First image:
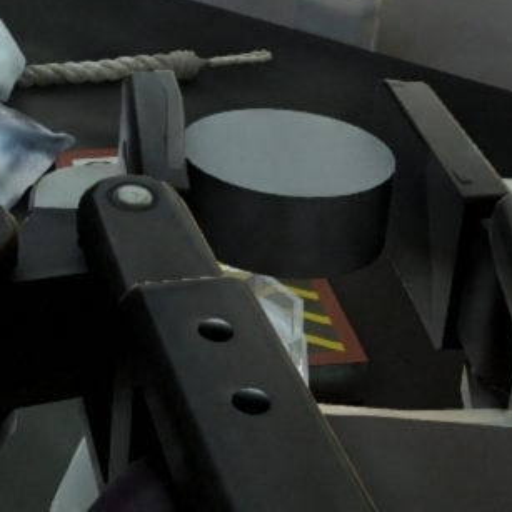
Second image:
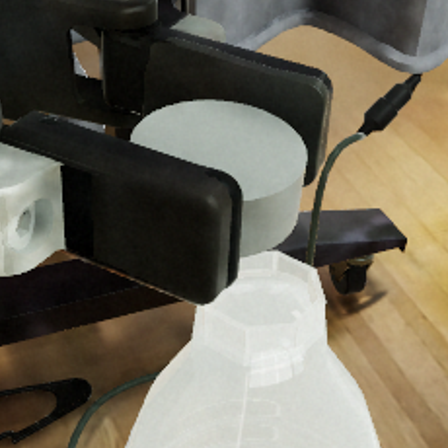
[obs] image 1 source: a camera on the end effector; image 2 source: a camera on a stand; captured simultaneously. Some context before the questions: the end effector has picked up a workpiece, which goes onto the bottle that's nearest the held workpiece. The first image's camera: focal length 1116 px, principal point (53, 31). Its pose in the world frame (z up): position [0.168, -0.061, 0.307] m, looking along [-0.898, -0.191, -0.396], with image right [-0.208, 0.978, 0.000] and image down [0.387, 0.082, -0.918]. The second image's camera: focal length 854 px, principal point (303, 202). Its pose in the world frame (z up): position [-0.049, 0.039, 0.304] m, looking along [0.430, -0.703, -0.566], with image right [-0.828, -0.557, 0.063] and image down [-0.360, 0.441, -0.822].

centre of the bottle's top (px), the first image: (228, 308)
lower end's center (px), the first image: (278, 225)
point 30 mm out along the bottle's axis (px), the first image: (241, 140)
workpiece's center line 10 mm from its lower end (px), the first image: (284, 161)
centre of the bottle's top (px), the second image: (262, 288)
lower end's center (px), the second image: (214, 203)
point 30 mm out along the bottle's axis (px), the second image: (268, 154)
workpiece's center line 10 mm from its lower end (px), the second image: (219, 156)
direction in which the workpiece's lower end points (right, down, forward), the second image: [-0.13, 0.78, 0.61]
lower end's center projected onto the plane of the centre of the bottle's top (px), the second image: (214, 291)
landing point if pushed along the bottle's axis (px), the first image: (267, 340)
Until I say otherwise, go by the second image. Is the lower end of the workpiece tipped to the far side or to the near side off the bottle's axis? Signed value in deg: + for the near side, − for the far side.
-3
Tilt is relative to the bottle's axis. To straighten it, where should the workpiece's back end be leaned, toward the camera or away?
It should be leaned away from the camera.
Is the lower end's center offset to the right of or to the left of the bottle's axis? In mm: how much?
left, 9.0 mm
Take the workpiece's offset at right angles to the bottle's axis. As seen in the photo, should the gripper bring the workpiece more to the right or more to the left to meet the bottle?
It should bring it more to the right.
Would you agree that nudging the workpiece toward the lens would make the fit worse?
Yes
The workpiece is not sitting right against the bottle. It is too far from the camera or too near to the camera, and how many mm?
Too near to the camera, by 1.2 mm.
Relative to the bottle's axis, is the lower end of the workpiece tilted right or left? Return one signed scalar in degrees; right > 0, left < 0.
-4
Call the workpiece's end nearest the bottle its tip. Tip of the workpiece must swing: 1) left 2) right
2
